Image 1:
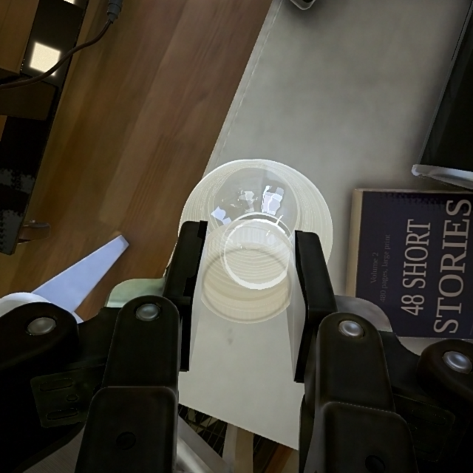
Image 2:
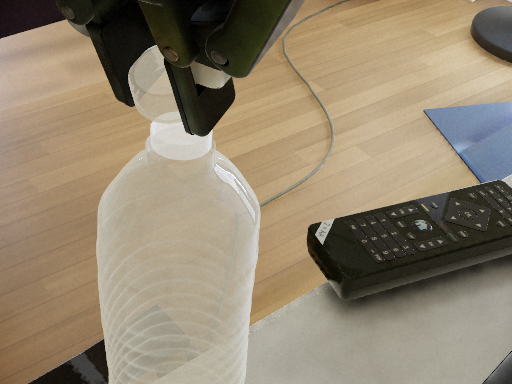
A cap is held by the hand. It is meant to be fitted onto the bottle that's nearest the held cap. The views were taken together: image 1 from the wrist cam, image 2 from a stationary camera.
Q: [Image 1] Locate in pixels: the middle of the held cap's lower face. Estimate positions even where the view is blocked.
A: (247, 262)
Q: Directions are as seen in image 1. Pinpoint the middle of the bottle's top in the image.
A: (258, 255)
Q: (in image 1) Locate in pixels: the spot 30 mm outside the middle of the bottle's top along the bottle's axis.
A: (261, 278)
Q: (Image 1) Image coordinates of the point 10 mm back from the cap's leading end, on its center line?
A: (246, 283)
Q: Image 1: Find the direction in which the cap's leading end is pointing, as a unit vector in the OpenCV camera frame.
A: [0.03, -0.50, 0.87]
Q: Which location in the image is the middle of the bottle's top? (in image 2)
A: (181, 127)
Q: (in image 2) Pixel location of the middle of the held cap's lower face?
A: (173, 92)
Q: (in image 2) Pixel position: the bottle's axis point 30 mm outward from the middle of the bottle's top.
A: (182, 50)
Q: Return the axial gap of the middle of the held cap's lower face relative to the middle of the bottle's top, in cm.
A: 1.28 cm
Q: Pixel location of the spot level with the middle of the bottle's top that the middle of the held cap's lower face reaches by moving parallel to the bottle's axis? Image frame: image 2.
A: (173, 123)
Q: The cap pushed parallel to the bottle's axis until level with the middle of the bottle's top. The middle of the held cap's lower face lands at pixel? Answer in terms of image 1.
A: (246, 254)
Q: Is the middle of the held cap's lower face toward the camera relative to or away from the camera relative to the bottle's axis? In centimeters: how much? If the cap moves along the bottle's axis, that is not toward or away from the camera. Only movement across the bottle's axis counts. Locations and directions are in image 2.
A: away, 0.23 cm
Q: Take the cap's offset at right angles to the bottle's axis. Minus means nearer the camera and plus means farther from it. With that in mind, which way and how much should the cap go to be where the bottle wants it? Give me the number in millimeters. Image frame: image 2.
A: -2.3 mm
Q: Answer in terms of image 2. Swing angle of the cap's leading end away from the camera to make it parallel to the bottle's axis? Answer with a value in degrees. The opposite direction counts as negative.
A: -18
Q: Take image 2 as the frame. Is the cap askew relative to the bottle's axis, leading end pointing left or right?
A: right
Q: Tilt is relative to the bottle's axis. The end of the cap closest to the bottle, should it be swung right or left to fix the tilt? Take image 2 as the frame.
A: It should be swung left.
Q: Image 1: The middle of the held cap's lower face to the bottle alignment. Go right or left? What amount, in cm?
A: right, 0.36 cm
